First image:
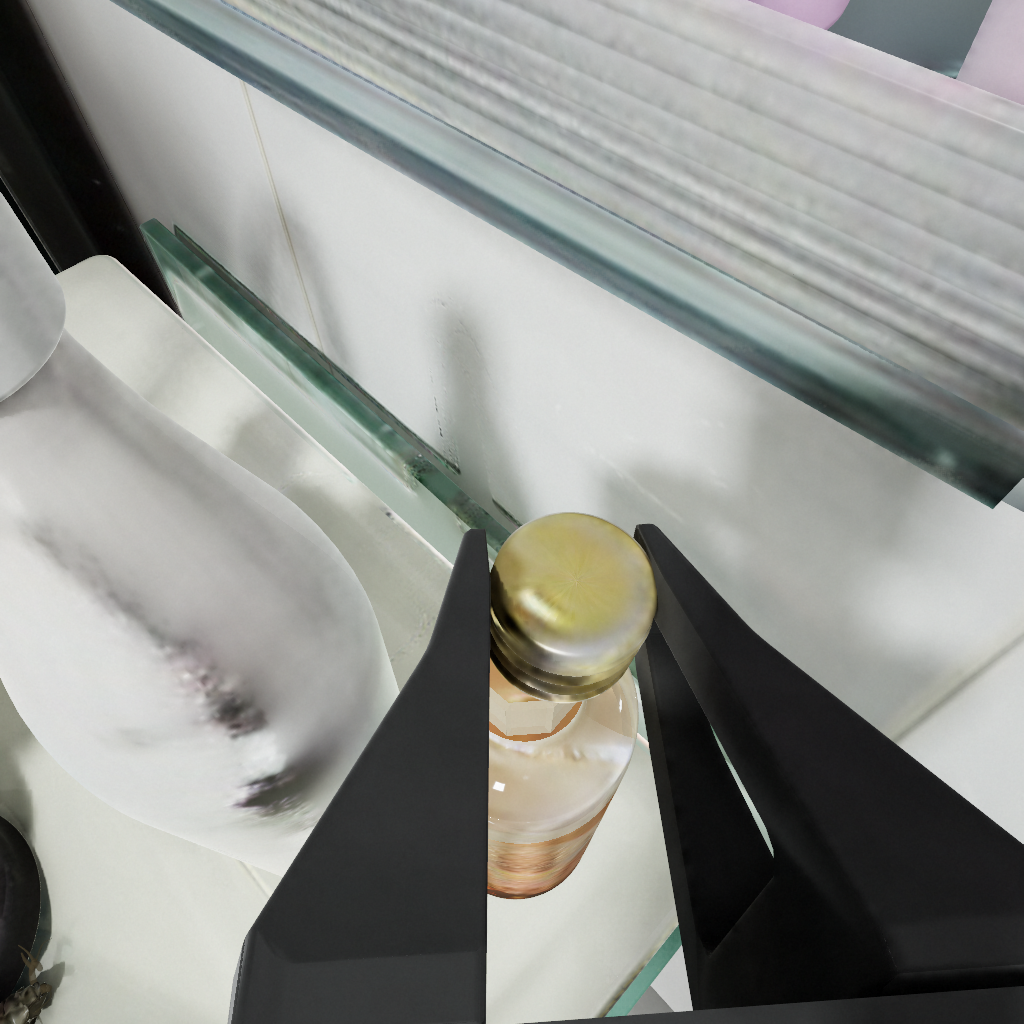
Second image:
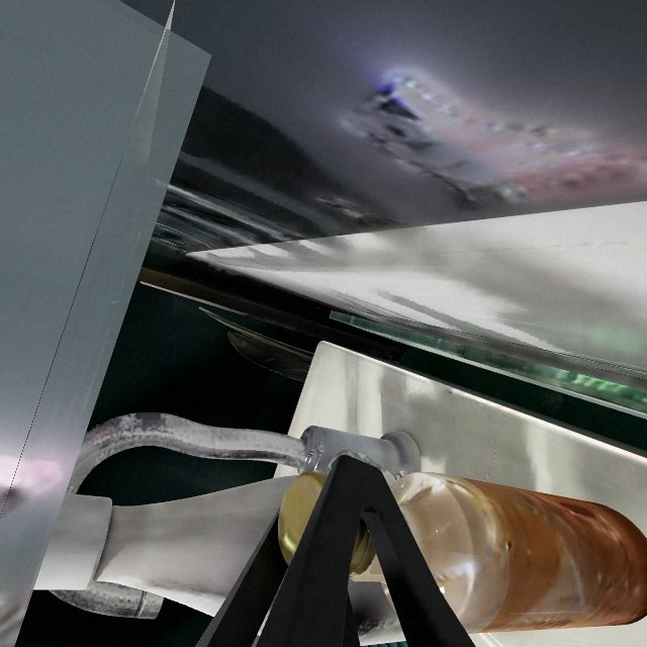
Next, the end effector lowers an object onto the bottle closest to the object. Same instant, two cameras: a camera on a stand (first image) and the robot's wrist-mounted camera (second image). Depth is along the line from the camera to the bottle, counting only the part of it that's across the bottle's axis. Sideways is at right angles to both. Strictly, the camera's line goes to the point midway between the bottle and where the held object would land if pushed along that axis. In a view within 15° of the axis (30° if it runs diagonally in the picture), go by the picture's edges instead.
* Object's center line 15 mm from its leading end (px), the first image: (571, 589)
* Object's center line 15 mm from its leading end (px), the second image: (308, 521)
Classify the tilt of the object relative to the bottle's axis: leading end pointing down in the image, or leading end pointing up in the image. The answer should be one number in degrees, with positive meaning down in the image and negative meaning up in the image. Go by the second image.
-0.1
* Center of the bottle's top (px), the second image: (355, 540)
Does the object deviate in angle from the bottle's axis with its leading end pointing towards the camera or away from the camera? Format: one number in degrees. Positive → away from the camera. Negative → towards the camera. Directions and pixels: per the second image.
4.4
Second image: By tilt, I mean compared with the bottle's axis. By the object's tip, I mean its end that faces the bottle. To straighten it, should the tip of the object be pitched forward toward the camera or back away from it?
The tip should be pitched forward toward the camera.
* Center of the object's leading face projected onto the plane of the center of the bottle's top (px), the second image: (365, 526)
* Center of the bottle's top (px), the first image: (524, 654)
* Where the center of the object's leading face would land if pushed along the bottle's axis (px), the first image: (558, 640)
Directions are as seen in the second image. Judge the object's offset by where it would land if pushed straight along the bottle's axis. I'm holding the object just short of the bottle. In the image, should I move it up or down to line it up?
down
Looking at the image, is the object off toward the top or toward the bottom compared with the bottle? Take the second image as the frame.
It's off toward the top of the image.
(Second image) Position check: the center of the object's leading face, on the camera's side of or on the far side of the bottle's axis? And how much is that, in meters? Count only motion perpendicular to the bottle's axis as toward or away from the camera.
Camera's side, 0.0050 m
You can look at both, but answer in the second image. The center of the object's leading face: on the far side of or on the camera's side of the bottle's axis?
Camera's side
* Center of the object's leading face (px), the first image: (559, 627)
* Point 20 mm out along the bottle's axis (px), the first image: (525, 604)
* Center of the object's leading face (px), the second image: (350, 525)
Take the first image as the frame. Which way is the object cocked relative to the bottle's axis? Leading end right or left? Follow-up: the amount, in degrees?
Left, 4.3 deg
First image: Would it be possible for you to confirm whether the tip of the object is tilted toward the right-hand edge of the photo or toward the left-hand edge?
It is tilted toward the left-hand edge.
